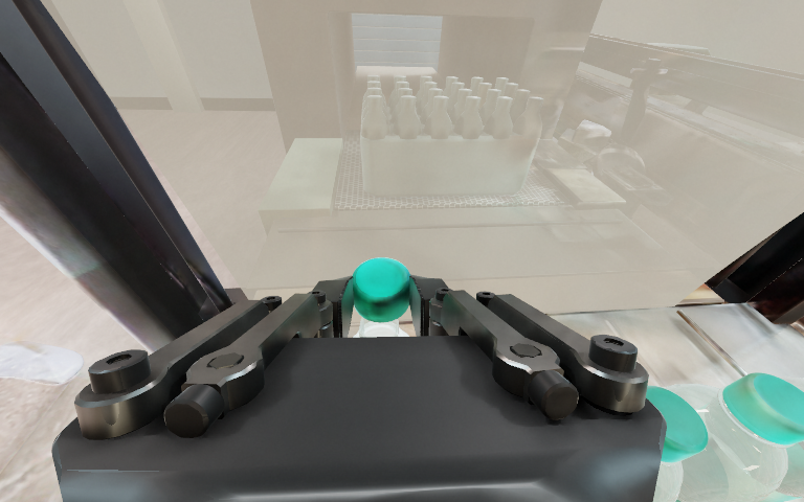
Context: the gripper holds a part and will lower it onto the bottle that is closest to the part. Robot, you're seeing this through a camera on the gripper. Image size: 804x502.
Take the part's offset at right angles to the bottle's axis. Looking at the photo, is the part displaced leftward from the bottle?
No
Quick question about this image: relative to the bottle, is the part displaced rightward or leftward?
It's displaced rightward.
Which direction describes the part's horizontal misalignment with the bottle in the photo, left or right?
Right
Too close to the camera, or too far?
Too close.
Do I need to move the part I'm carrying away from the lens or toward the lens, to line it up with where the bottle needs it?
I need to move it away from the lens.
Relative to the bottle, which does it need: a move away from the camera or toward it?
away
